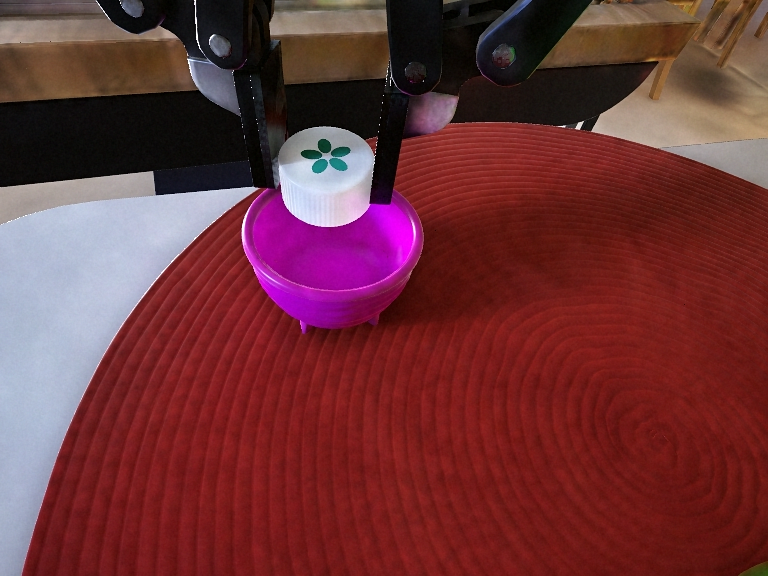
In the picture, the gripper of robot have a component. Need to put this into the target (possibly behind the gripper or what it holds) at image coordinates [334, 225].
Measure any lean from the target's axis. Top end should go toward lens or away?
away

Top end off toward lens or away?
toward

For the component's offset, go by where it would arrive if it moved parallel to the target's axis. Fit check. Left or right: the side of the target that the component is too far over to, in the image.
Left

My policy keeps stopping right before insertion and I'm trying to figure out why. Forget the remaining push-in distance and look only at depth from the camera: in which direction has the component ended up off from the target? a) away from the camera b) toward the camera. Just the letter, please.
a
